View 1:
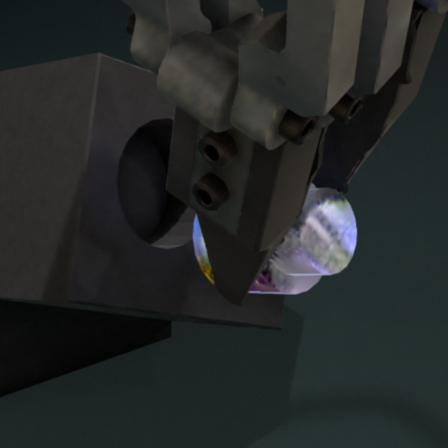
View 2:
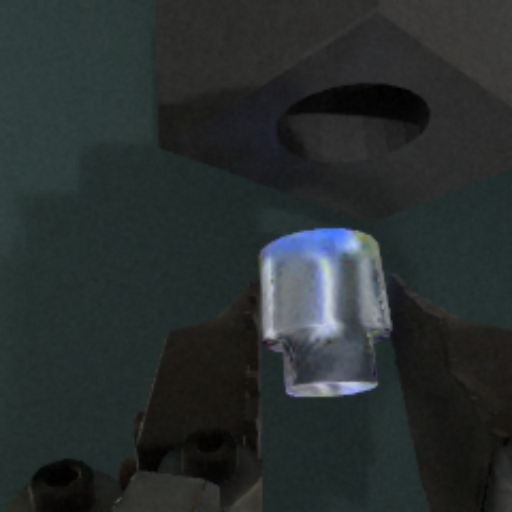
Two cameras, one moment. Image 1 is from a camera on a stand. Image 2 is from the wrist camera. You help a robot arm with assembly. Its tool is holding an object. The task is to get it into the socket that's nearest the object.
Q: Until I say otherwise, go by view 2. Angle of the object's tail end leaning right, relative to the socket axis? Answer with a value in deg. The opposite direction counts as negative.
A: 1
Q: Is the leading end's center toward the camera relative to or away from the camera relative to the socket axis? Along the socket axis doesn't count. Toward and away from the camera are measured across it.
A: Away
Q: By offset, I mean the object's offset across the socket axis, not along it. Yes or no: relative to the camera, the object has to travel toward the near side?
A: Yes
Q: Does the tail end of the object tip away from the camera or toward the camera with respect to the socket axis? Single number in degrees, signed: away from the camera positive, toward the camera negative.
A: -3
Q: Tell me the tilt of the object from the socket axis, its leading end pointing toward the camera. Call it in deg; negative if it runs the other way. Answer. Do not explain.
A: -3
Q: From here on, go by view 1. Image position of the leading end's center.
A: [230, 237]
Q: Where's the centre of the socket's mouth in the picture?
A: [167, 183]
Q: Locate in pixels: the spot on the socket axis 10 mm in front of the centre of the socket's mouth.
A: [200, 181]
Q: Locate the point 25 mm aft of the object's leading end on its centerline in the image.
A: [324, 231]
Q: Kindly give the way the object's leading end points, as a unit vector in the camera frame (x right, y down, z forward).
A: [-0.71, 0.06, 0.70]
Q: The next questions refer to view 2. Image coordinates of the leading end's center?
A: [318, 248]
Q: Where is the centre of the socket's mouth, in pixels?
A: [352, 127]
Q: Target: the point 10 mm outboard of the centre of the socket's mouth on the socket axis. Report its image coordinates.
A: [357, 178]
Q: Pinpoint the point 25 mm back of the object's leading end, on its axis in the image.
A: [331, 382]
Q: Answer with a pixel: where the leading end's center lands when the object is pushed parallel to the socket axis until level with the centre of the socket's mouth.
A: [309, 152]
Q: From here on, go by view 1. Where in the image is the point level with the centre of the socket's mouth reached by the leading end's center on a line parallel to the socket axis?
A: [165, 236]
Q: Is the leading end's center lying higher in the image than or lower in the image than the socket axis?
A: Lower
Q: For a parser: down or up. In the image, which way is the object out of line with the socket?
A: down
